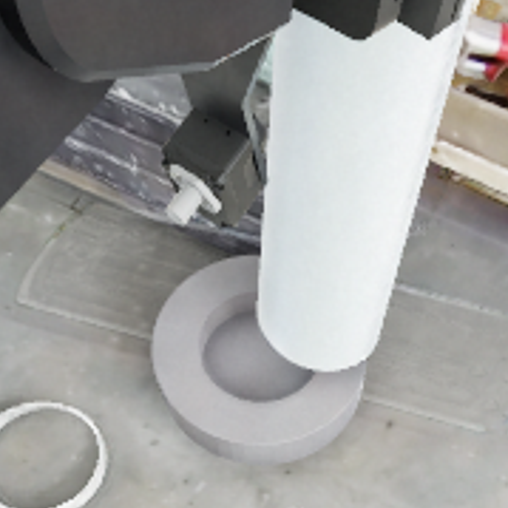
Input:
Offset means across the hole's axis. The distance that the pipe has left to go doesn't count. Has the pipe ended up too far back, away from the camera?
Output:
Yes
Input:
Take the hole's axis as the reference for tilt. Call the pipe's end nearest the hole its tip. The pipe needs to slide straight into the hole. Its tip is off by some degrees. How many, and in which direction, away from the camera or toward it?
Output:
11 degrees, toward the camera.
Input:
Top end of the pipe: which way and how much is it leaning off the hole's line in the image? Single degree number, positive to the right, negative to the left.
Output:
5°
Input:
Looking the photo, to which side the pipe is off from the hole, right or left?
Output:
Right
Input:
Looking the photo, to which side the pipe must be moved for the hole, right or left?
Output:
Left
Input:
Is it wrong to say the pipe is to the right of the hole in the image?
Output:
No
